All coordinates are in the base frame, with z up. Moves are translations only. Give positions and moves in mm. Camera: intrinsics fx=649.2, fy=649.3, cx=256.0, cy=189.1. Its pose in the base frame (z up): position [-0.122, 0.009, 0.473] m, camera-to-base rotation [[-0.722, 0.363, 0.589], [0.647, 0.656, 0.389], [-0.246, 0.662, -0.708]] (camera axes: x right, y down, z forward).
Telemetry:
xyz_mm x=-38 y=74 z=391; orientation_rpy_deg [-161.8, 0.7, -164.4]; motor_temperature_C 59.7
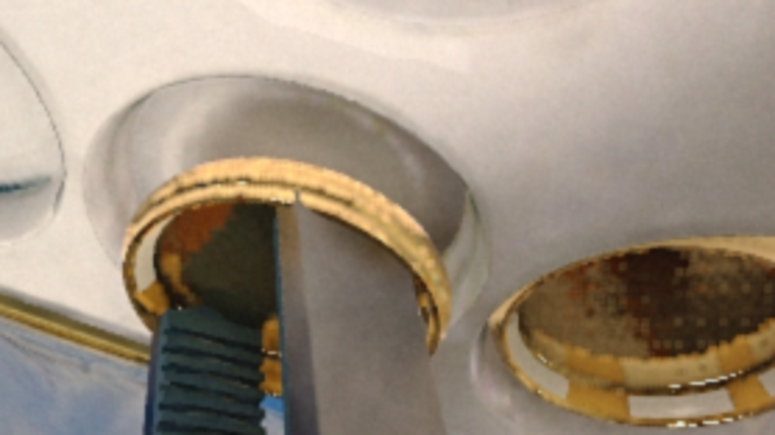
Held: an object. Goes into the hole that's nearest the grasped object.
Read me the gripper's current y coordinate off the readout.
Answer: 74
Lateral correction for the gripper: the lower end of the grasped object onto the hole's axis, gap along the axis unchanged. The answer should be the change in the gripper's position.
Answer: x=0 y=-6 z=0
